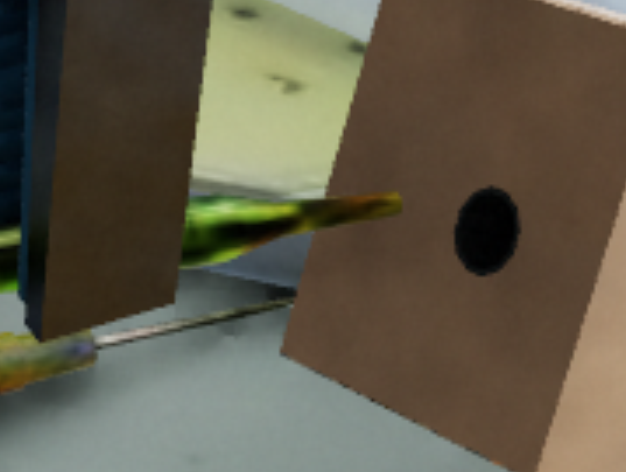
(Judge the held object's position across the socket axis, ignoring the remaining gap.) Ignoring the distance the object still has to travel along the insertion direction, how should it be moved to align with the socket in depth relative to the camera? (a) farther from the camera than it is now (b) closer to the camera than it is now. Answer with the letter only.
b
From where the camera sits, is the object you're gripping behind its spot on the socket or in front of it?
Behind
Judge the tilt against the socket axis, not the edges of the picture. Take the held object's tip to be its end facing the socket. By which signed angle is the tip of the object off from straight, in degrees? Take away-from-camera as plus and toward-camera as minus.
-7°
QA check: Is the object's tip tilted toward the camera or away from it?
The tip is tilted 7° toward the camera.
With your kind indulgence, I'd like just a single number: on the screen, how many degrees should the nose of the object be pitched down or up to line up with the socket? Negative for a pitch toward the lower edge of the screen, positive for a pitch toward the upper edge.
-15°
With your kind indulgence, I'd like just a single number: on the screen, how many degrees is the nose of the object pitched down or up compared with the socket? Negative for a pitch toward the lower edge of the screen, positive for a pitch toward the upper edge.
+15°
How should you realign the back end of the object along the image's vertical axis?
Tilt it up
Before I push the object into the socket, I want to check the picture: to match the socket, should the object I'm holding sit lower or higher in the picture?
lower
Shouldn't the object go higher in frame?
No
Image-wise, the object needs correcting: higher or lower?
Lower
